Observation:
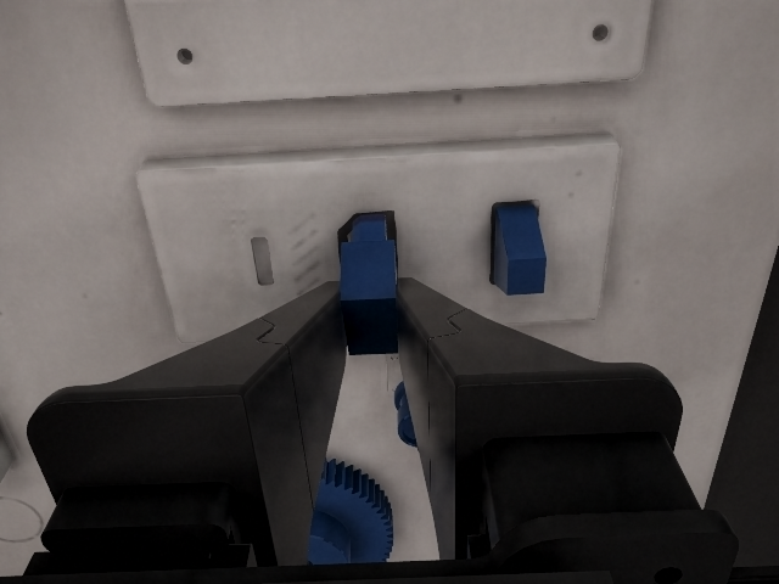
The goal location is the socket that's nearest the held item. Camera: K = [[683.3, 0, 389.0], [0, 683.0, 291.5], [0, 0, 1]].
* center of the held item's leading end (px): [370, 238]
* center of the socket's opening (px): [368, 253]
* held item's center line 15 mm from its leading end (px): [371, 286]
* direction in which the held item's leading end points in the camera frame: [-0.02, -0.78, 0.62]
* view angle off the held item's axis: 47°
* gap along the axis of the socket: 0.48 cm
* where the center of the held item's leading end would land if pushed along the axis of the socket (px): [370, 230]

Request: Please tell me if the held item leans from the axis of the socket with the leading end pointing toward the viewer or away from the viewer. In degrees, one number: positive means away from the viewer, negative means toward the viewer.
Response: -20

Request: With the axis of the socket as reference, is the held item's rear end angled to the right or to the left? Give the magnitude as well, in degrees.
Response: 1° left

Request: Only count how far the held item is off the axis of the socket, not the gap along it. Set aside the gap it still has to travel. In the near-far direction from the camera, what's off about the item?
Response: It's too near the camera.

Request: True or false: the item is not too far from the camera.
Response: True

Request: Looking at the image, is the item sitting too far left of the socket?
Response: No
